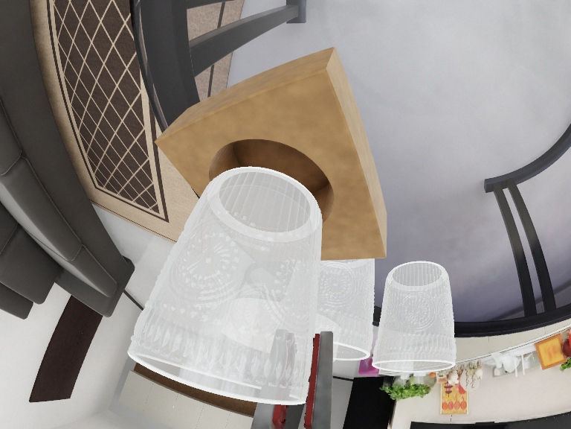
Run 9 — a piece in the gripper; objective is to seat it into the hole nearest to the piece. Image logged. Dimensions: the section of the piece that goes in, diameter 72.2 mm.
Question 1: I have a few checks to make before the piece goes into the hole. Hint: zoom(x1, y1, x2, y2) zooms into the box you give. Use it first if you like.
zoom(140, 89, 480, 429)
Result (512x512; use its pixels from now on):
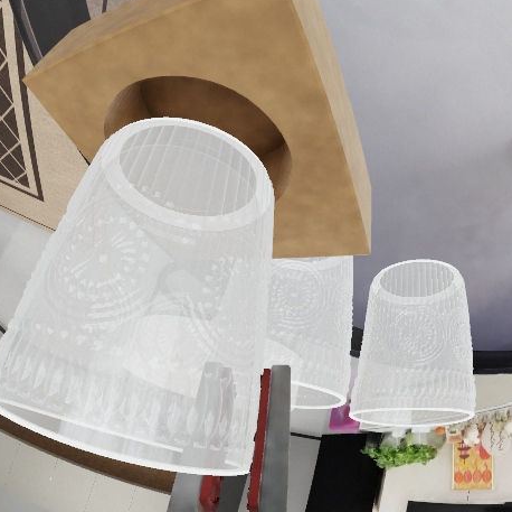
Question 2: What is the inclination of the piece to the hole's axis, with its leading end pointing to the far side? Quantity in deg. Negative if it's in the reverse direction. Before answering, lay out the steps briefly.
If it were straight, the piece would be seen about 53° from end-on
It's seen about 54° from end-on
Its back end leans 54 - 53 = 1° to the far side, so its leading end points to the near side
Answer: -1
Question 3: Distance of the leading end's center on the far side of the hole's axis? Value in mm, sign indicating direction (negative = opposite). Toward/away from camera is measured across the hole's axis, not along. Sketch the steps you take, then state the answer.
Leading end at (186, 176), hole at (193, 158)
Gap along the axis ≈ 2.1 mm
Pushed straight in, it lands at (188, 172)
Its miss has a component of 15.0 px to the far side
Scale that way ≈ 1.68 px/mm
Offset = 15.0 / 1.68 = 8.9 mm
Answer: 8.9
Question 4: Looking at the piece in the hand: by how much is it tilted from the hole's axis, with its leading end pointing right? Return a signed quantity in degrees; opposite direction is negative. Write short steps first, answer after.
Leading end at (186, 176)
50 mm back along its center line: (151, 298)
If it were straight, that would be at (139, 293)
The difference has a component of 12.9 px right
At about 3.16 px/mm, that's 12.9 / 3.16 = 4.1 mm
Its back end leans asin(4.1 / 50) = 5° that way, so its leading end points left
Answer: -5
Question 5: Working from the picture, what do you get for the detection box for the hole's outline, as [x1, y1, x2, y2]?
[104, 76, 292, 218]
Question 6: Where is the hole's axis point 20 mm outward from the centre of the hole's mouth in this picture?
(176, 200)
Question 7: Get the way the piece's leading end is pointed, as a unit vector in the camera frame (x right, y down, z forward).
[0.18, -0.79, 0.58]
